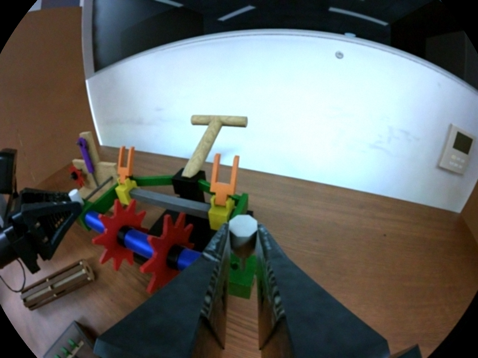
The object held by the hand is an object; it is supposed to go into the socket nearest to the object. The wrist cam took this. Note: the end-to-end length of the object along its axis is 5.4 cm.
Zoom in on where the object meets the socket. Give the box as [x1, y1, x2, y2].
[190, 200, 290, 300]
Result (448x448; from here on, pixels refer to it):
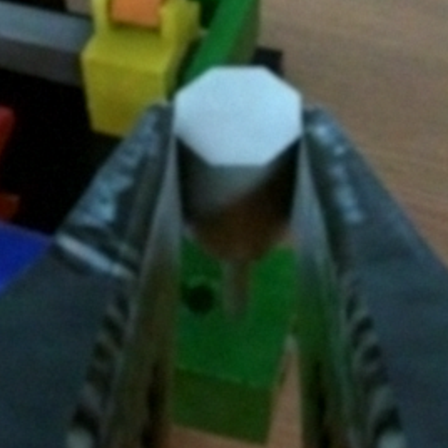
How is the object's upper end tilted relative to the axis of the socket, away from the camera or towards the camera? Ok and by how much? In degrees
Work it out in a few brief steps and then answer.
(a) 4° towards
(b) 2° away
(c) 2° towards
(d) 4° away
If it were straight, the object would be seen about 29° from end-on
It's seen about 25° from end-on
Its upper end leans 29 - 25 = 4° towards the camera, so its bottom points away from the camera
Answer: a
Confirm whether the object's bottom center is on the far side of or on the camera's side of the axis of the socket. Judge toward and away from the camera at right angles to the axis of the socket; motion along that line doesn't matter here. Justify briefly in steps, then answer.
Bottom at (236, 317), socket at (199, 296)
Gap along the axis ≈ 3.5 mm
Pushed straight in, it lands at (236, 326)
Its miss has a component of 31.6 px towards the camera
Scale that way ≈ 5.02 px/mm
Offset = 31.6 / 5.02 = 6.3 mm
Answer: Camera's side
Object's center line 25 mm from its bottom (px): (237, 242)
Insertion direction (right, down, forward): [0.01, 0.84, 0.54]
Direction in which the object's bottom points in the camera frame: [0.01, 0.80, 0.60]
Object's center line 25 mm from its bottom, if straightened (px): (237, 230)
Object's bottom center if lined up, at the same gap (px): (199, 285)
